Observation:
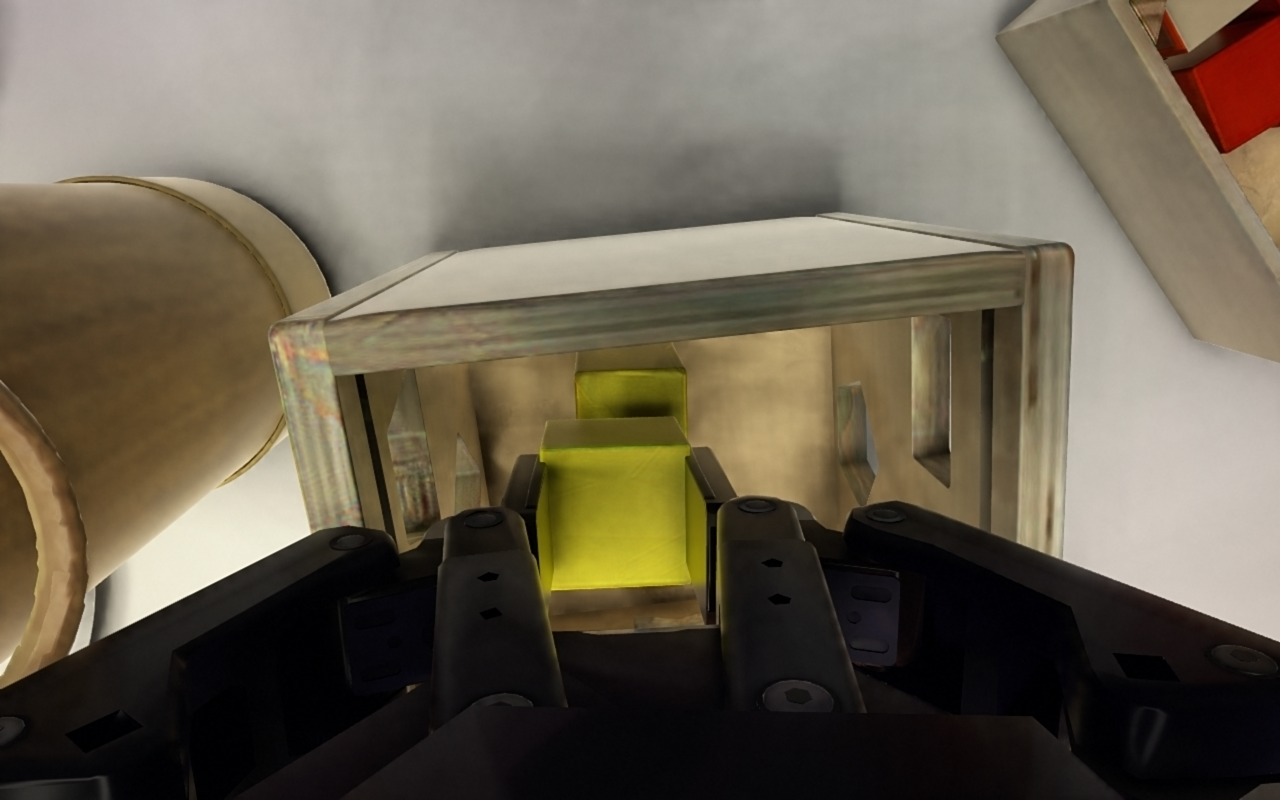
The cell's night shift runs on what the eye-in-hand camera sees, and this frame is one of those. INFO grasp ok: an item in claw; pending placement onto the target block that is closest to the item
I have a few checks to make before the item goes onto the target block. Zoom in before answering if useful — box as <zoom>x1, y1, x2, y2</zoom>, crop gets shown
<zoom>440, 290, 740, 590</zoom>
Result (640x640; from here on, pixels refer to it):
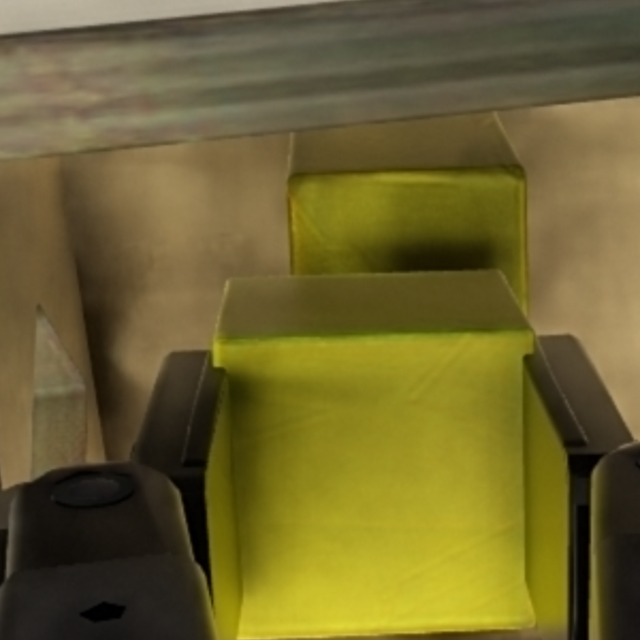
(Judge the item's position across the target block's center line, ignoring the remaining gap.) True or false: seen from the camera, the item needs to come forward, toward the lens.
True
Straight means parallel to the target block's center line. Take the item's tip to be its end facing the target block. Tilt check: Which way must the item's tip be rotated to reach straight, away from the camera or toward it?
The tip must be rotated 4° toward the camera.
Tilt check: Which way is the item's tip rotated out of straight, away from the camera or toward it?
The tip is rotated 4° away from the camera.
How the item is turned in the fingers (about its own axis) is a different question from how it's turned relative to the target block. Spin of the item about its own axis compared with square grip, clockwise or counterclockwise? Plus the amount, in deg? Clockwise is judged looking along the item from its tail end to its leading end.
0°
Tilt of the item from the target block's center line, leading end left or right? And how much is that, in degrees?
1° left
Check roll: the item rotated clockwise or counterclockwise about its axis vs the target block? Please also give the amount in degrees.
1° clockwise
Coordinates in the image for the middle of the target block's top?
[410, 286]
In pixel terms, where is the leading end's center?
[367, 404]
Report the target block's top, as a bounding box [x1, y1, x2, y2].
[285, 166, 531, 403]
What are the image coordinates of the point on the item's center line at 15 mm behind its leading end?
[372, 445]
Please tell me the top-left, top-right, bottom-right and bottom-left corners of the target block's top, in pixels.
[285, 176], [527, 166], [531, 392], [296, 403]
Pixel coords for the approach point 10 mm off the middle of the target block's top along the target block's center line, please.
[414, 311]
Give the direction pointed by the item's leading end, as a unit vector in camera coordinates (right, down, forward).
[-0.07, -0.18, 0.98]
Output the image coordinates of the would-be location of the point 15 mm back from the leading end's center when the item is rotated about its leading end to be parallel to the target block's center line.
[370, 457]
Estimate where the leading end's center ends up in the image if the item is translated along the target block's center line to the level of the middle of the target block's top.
[363, 324]
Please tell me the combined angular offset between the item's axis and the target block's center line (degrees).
5
